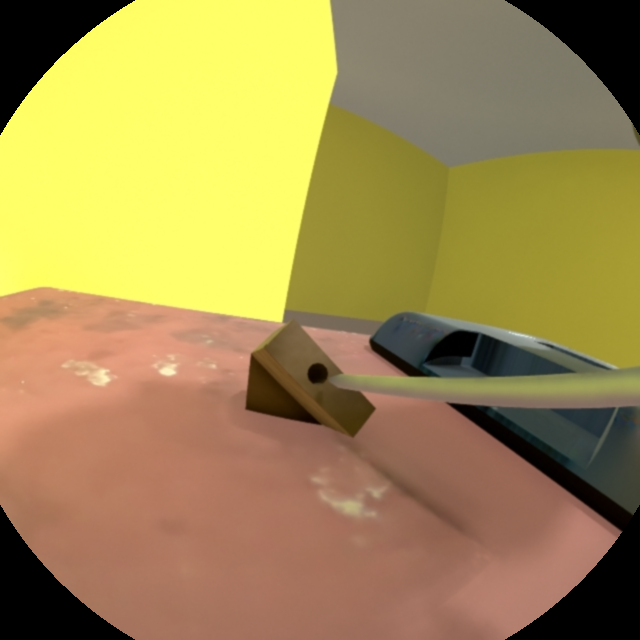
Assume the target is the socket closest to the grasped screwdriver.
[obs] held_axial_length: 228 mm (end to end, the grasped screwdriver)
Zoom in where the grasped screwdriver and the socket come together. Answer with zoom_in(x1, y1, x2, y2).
zoom_in(280, 310, 380, 410)
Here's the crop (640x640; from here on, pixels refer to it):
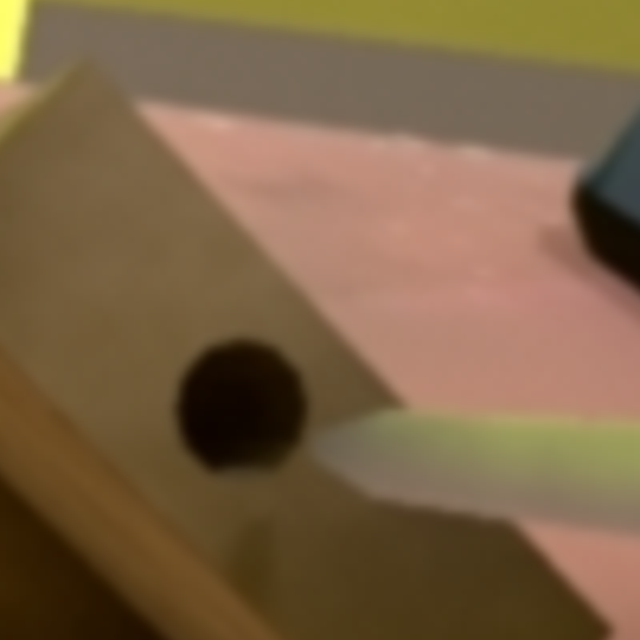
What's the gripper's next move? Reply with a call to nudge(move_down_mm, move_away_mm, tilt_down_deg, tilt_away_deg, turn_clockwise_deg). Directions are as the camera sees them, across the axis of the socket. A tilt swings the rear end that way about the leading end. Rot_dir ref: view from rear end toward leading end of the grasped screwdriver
nudge(-1.8, -2.4, -2, 0, 0)
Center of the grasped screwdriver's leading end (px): (325, 446)
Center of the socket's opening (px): (242, 409)
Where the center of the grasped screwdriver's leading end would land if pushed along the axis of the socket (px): (282, 444)
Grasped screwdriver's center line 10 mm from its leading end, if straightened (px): (424, 451)
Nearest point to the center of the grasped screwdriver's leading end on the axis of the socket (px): (283, 409)
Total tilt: 1.7 degrees
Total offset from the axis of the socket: 3 mm
